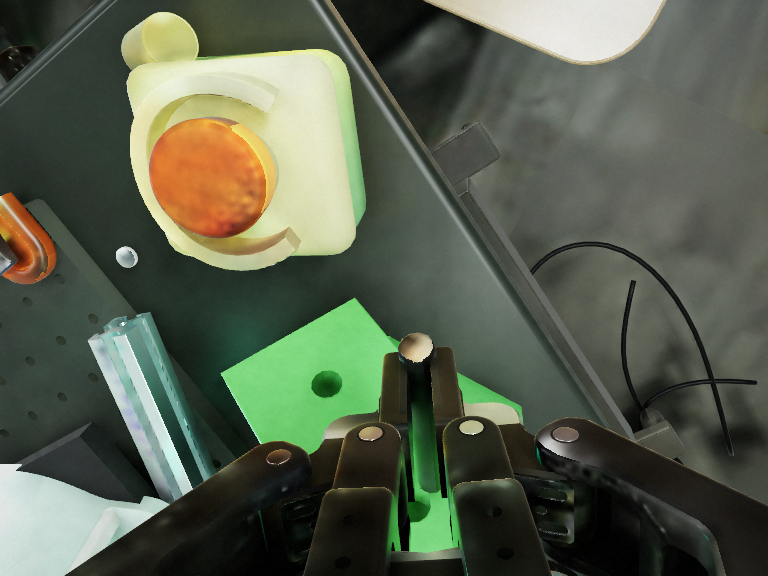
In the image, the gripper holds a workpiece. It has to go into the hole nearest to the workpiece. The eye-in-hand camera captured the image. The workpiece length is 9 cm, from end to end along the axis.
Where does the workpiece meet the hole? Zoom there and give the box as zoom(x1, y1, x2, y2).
zoom(360, 400, 500, 540)
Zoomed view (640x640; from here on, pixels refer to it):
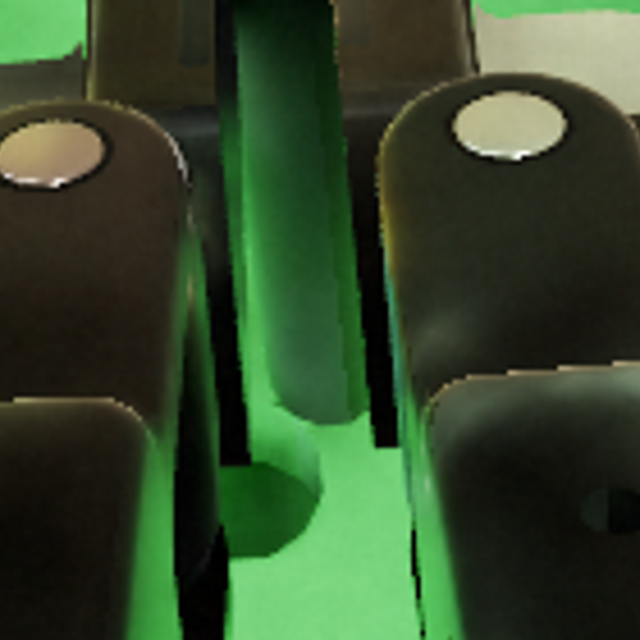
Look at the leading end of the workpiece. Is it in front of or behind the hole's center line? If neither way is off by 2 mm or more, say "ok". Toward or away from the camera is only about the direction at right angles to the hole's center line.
behind
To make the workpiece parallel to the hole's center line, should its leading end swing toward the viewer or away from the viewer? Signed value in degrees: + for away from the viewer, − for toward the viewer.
-1
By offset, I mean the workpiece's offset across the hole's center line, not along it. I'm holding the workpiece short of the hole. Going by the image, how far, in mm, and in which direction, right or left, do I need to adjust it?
8 mm, left
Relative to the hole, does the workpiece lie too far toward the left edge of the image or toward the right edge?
It lies too far toward the right edge.
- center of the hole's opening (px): [239, 477]
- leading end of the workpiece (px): [327, 376]
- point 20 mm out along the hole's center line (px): [222, 375]
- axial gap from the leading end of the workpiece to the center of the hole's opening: 6 mm
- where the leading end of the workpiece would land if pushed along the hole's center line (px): [330, 404]
